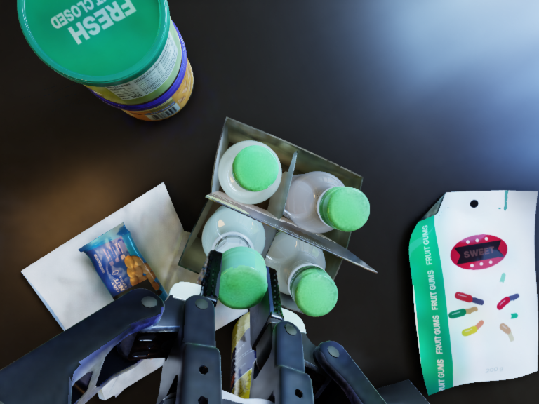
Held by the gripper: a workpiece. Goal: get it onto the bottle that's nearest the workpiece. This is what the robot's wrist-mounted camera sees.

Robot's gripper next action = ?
Swing the workpiece's back end 17° toward the top of the picture, pivoting on its leading end. Move the workpiece 4.5 mm left and 1.4 mm toward the top of the picture. Then push it straight on.
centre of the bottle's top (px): [232, 260]
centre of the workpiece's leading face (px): [240, 268]
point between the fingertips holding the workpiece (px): [236, 273]
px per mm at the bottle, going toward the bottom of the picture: 1.8
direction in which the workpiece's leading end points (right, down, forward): [-0.10, -0.35, 0.93]
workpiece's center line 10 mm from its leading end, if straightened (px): [240, 273]
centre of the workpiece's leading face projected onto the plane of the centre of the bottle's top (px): [240, 262]
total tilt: 17°
